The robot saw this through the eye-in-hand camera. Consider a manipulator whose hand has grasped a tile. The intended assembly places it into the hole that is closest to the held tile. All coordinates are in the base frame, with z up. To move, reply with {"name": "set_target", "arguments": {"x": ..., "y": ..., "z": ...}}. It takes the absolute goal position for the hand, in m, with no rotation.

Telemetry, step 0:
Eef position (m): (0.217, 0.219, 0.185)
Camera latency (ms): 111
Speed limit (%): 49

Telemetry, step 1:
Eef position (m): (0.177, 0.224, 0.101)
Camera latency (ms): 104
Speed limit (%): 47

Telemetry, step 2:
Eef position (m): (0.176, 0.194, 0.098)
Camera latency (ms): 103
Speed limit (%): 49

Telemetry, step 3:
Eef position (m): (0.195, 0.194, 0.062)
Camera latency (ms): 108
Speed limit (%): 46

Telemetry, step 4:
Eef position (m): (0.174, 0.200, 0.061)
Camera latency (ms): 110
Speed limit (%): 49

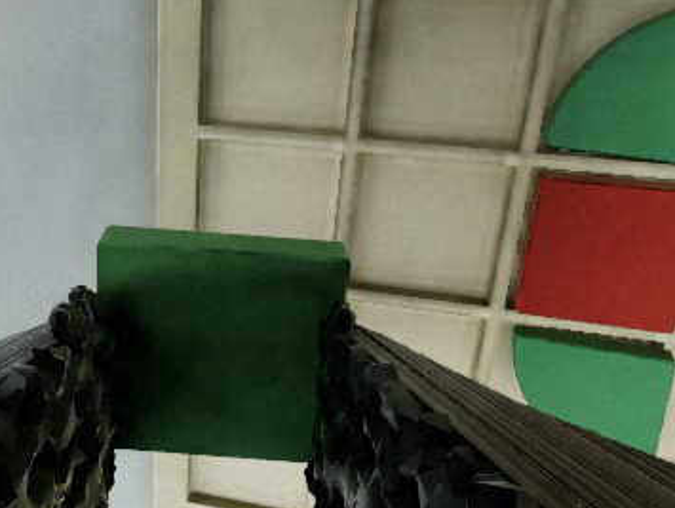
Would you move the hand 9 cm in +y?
{"name": "set_target", "arguments": {"x": 0.174, "y": 0.290, "z": 0.061}}
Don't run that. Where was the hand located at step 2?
(0.176, 0.194, 0.098)
